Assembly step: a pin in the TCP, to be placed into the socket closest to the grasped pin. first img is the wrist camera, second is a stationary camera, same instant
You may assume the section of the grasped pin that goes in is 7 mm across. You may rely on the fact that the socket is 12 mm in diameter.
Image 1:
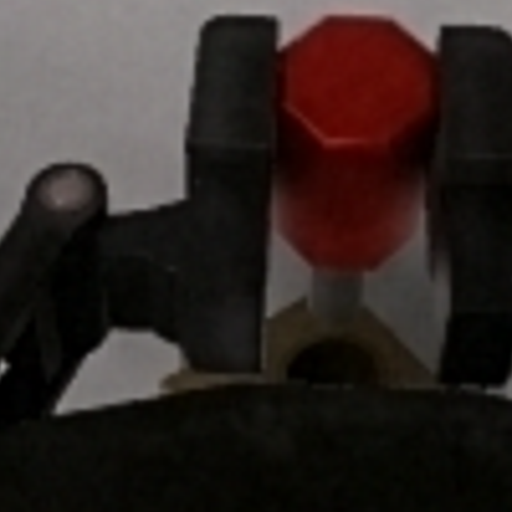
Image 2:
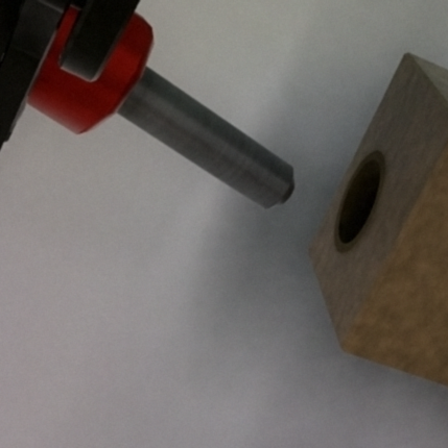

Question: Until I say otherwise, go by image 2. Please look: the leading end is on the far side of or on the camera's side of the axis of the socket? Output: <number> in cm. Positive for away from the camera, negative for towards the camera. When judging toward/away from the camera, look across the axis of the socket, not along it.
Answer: 0.4

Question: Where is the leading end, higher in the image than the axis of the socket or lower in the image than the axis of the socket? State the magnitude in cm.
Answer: lower, 0.2 cm

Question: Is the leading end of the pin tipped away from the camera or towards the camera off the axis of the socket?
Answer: away

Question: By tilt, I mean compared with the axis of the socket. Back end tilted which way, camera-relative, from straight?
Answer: Toward the camera.

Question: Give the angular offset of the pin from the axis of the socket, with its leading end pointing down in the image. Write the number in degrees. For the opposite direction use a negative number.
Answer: 12
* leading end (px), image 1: [334, 305]
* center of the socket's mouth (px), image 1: [332, 375]
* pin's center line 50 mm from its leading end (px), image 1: [356, 102]
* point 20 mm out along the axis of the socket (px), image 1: [327, 279]
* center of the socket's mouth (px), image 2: [358, 201]
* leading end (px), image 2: [285, 192]
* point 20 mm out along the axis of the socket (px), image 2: [221, 148]
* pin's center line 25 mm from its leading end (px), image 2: [133, 90]
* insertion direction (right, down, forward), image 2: [0.88, 0.31, 0.36]
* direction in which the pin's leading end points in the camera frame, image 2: [0.72, 0.46, 0.51]
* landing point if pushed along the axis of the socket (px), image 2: [343, 214]
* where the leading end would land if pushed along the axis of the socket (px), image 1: [336, 346]
